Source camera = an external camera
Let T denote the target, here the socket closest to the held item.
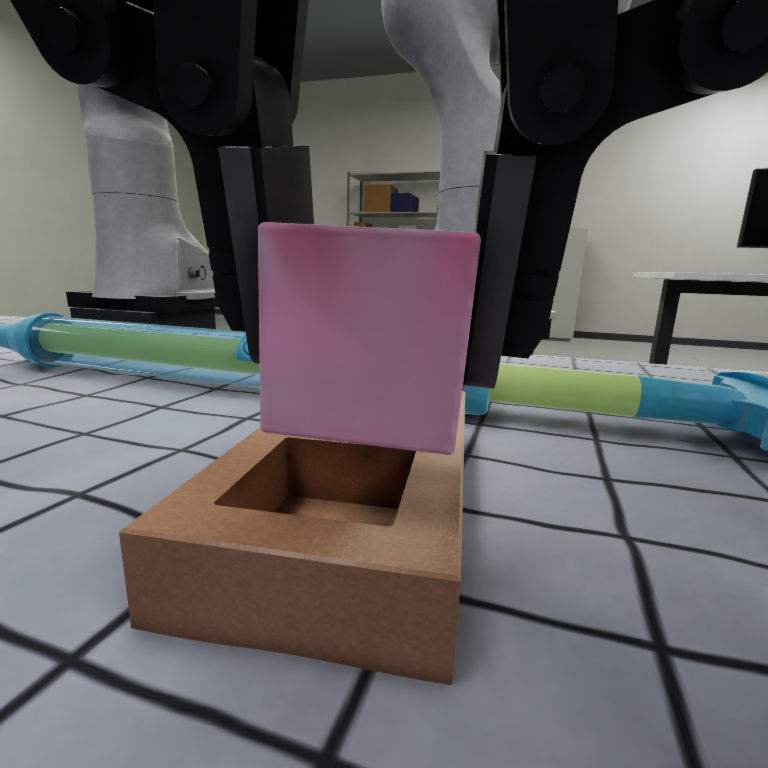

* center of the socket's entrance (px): (329, 473)
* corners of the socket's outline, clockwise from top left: (211, 504), (286, 436), (416, 449), (393, 527)
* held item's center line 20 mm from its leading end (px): (379, 312)
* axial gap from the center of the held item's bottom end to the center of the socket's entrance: 17.1 mm
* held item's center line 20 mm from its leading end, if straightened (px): (376, 311)
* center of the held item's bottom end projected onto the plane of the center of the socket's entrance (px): (371, 487)
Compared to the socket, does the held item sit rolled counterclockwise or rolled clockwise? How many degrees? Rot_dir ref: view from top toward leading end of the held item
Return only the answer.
1° counterclockwise
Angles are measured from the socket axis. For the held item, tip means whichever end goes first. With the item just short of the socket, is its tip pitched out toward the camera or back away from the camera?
Back away from the camera
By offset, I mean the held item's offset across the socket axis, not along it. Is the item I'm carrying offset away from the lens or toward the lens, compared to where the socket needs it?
It's offset toward the lens.
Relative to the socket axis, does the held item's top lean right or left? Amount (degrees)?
1° right
